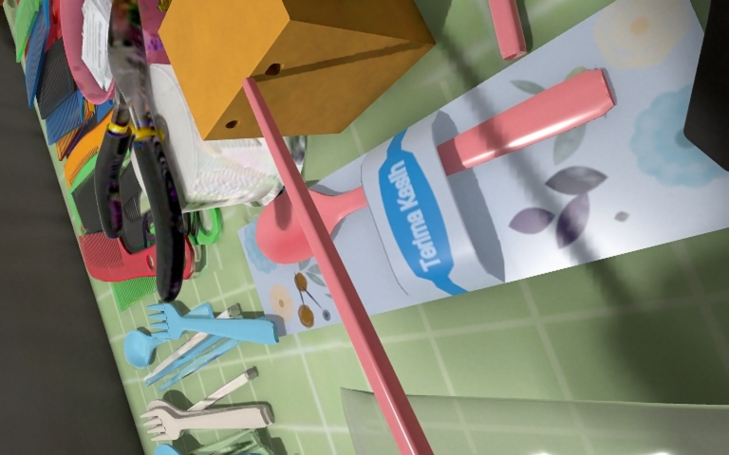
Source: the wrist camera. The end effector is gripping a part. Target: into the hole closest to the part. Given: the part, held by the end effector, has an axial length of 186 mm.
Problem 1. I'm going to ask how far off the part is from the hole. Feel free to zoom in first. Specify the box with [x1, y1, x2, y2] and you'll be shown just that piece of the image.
[180, 20, 320, 160]
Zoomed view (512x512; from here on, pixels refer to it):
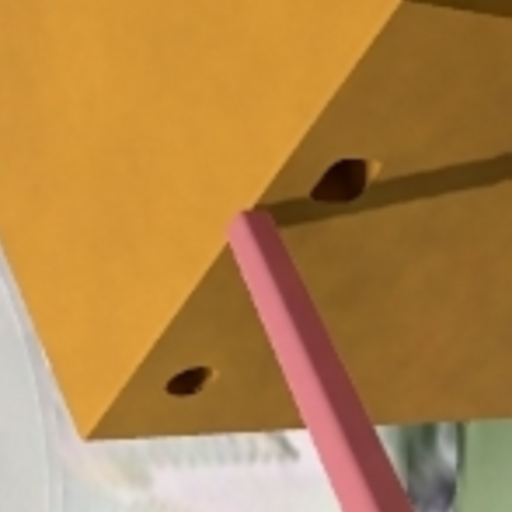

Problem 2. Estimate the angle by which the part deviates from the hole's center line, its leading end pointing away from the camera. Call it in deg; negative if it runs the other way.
6

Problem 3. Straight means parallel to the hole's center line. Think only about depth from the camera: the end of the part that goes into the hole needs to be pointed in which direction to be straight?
Toward the camera

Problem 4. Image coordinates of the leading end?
(248, 224)

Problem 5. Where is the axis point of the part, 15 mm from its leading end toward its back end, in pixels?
(322, 385)

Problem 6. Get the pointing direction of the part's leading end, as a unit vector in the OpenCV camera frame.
[-0.42, -0.87, 0.26]

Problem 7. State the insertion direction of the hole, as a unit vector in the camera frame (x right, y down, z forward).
[-0.41, -0.90, 0.16]

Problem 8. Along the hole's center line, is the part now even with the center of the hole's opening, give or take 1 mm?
yes

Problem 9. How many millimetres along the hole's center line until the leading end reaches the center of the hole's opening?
0.2 mm

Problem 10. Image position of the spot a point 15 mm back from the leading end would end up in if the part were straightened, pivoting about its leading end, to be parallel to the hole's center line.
(323, 395)

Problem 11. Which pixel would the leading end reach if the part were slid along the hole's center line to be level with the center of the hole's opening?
(246, 221)

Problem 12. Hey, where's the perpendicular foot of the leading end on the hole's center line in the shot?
(346, 183)
